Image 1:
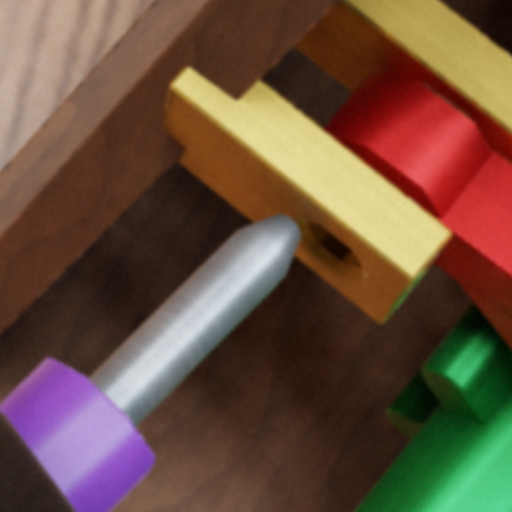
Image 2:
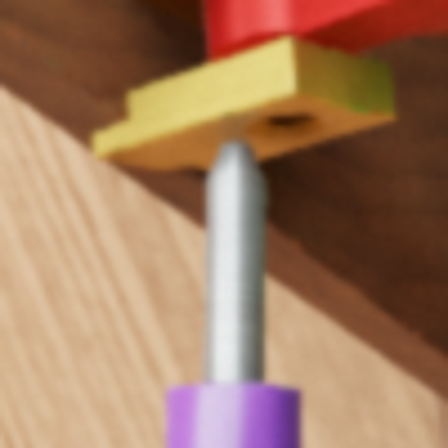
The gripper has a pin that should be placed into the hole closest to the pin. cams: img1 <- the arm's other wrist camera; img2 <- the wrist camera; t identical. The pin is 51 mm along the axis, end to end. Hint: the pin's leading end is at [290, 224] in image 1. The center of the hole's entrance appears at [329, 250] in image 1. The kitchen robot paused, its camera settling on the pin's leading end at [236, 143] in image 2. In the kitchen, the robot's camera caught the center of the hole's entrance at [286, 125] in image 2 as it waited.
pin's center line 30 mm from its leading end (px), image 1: [61, 453]
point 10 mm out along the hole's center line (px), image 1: [261, 330]
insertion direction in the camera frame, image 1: [0.64, -0.75, 0.18]
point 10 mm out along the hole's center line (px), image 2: [295, 222]
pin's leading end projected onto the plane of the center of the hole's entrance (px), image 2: [235, 130]
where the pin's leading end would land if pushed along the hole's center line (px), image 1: [300, 212]
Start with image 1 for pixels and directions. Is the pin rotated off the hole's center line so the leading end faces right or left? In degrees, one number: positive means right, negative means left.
4
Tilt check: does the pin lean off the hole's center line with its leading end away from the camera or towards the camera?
away
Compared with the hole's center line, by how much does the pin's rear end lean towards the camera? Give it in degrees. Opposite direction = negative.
2
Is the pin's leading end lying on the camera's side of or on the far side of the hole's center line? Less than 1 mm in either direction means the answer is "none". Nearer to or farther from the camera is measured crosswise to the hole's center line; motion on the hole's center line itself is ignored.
camera's side
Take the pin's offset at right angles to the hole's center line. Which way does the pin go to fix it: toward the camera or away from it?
Away from the camera, 3.0 mm.
